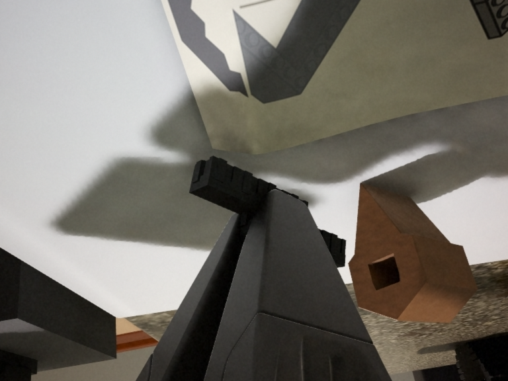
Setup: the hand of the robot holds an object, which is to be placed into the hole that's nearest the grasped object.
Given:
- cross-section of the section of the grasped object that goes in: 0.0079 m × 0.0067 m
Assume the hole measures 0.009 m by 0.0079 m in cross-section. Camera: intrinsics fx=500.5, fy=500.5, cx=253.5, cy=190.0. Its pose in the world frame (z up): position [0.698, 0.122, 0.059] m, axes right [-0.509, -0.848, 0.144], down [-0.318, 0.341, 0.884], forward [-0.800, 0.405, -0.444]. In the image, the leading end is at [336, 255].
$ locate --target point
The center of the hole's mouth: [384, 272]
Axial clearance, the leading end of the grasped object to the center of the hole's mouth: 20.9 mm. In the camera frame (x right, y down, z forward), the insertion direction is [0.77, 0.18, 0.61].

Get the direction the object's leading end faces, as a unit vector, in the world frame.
[-0.93, -0.31, 0.19]
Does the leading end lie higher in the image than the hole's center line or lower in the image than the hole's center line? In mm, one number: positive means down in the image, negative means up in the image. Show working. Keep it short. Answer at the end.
Leading end at [336, 255], hole at [384, 272]
Gap along the axis ≈ 20.9 mm
Pushed straight in, it lands at [387, 263]
Its miss has a component of 9.1 px up in the image
Scale that way ≈ 3.68 px/mm
Offset = 9.1 / 3.68 = 2.5 mm
Answer: -2.5
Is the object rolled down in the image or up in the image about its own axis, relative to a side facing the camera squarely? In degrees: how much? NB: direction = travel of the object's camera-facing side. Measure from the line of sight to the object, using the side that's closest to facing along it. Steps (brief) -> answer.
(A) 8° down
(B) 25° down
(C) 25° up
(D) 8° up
Across its leading end, its midline runs from [335, 268] to [337, 242]
Square to the camera, that would run from [330, 268] to [341, 243]
So it's rolled about 25° up in the image
Answer: C
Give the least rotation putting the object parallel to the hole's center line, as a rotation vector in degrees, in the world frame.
[4, -10, 1]
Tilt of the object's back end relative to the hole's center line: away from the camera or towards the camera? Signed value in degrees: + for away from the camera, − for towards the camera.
4
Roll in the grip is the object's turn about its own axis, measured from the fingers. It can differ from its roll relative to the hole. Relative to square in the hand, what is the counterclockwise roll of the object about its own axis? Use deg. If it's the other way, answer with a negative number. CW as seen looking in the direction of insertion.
-11
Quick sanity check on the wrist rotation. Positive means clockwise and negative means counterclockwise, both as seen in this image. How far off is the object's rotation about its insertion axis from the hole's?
13°
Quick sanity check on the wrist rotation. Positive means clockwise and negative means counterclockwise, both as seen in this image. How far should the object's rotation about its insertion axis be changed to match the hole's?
-13°
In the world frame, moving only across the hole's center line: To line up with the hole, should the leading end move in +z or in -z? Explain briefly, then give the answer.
Move down in the image ≈ 2.5 mm, along [-0.15, 0.41, 0.90]
Move away from the camera ≈ 0.6 mm, along [-0.31, 0.85, -0.44]
z: 2.5 × 0.9 + 0.6 × -0.44 = 2.0 mm
Answer: +z
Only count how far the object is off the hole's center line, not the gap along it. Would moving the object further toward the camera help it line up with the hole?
No
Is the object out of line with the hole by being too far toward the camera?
Yes
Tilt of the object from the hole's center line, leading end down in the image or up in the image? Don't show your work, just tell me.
Down
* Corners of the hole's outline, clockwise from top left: [367, 264], [393, 253], [401, 281], [374, 291]
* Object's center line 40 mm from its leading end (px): [204, 199]
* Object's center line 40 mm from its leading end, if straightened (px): [202, 235]
